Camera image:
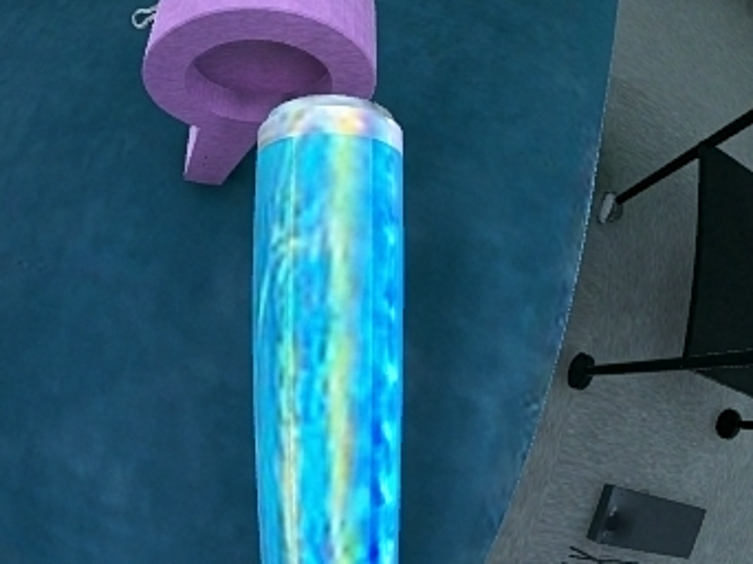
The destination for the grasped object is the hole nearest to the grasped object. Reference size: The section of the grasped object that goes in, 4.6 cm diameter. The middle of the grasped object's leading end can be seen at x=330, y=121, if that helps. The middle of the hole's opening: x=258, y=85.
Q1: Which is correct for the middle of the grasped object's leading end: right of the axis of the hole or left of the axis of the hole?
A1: right
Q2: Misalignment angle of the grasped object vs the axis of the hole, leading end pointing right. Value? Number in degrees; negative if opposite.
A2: -1
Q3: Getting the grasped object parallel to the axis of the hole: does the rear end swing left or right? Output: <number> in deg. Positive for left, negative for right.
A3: 1
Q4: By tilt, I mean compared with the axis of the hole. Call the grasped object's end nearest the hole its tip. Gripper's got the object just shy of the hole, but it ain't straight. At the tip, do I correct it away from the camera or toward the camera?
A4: Away
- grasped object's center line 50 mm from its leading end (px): x=328, y=272
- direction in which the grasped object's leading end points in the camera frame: [0.00, -1.00, -0.03]
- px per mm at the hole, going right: 2.9
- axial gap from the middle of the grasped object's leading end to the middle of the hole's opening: 14.7 mm
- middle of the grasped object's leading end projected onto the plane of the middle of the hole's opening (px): x=331, y=85
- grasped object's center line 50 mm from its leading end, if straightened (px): x=327, y=268
